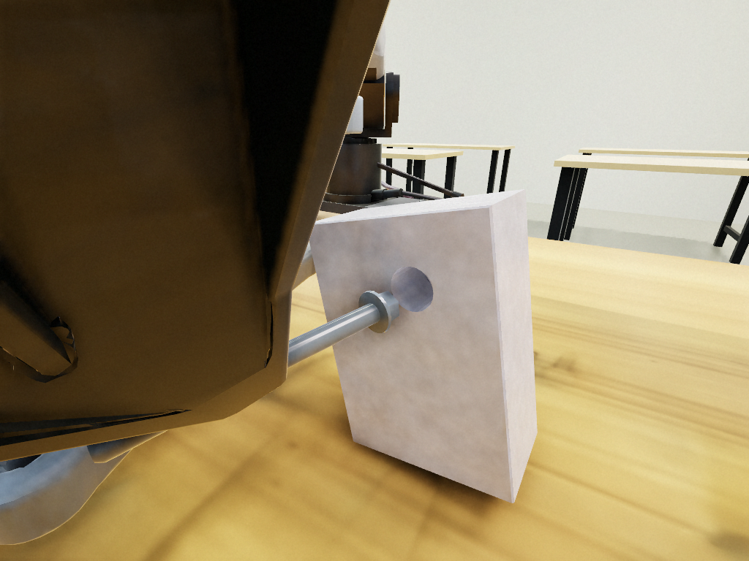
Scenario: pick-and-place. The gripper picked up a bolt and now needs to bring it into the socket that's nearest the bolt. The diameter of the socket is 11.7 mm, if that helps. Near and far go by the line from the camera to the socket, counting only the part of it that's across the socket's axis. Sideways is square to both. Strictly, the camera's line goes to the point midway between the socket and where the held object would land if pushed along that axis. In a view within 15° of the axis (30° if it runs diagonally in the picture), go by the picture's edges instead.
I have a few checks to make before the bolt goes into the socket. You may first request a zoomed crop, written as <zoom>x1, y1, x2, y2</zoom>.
<zoom>280, 220, 480, 420</zoom>
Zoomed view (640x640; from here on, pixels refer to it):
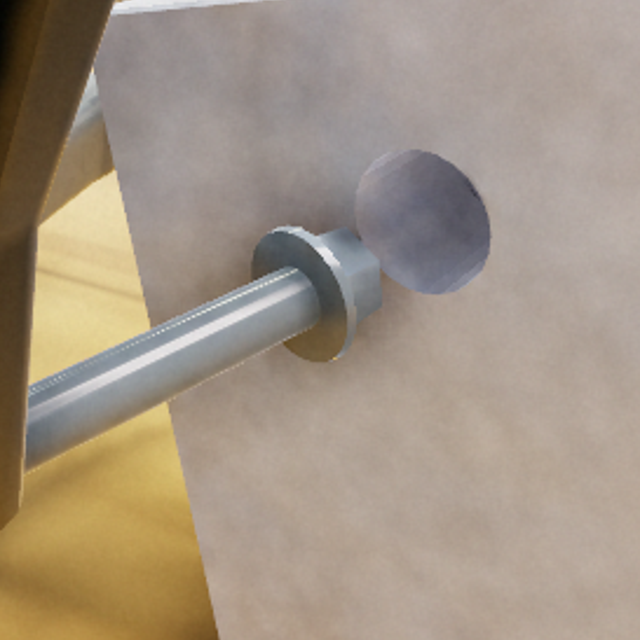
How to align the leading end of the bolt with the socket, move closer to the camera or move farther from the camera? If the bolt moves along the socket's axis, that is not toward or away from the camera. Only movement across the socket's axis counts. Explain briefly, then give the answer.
Leading end at [354, 269], socket at [420, 223]
Gap along the axis ≈ 3.2 mm
Pushed straight in, it lands at [376, 254]
Its miss has a component of 54.1 px farther from the camera
Scale that way ≈ 10.24 px/mm
Offset = 54.1 / 10.24 = 5.3 mm
Answer: Closer
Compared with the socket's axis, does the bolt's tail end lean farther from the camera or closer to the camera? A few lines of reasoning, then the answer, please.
Leading end at [354, 269]
20 mm back along its center line: [141, 373]
If it were straight, that would be at [185, 385]
The difference has a component of 35.9 px farther from the camera
At about 9.85 px/mm, that's 35.9 / 9.85 = 3.6 mm
Its tail end leans asin(3.6 / 20) = 10° that way, so its leading end points closer to the camera
Answer: Farther
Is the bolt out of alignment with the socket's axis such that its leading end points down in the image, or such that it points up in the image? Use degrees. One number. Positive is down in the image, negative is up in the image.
7
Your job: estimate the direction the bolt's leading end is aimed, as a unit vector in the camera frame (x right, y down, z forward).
[0.73, -0.30, 0.62]
